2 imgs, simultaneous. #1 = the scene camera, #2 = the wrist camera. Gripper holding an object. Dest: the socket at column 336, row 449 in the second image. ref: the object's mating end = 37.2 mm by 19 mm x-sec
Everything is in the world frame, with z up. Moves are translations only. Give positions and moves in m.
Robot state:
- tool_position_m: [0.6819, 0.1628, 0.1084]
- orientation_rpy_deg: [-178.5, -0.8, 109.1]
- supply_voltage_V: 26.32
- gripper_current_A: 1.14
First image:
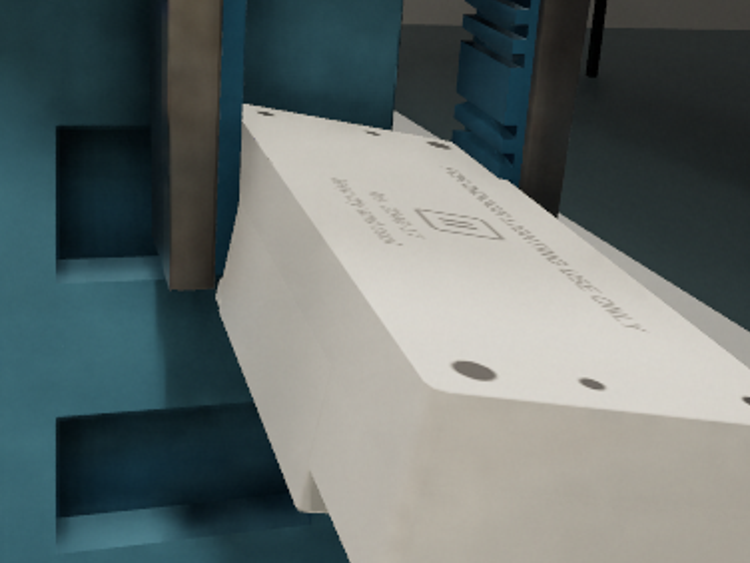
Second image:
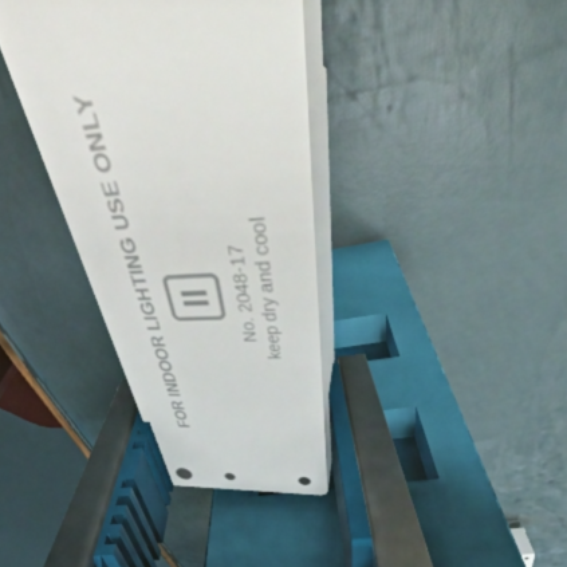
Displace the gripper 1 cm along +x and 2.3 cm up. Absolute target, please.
[0.6919, 0.1628, 0.1314]
